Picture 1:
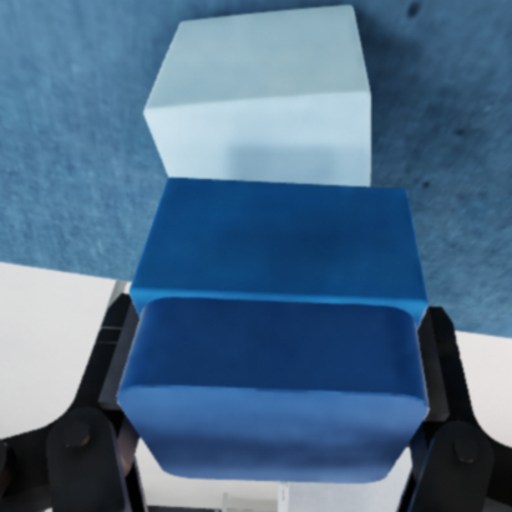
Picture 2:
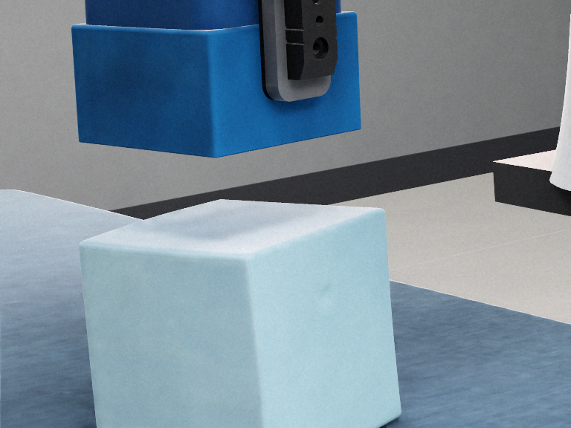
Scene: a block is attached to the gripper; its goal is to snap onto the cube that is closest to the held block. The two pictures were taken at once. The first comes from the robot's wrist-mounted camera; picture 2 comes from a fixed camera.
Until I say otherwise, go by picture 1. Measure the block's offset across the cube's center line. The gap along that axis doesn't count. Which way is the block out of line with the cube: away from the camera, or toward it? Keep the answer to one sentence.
It is out of line away from the camera.
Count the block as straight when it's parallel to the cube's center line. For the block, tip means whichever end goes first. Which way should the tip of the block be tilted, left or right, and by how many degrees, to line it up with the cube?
Left, 2 degrees
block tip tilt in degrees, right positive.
2
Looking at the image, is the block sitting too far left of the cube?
No
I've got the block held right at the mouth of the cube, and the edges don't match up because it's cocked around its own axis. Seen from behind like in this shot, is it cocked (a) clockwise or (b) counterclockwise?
a
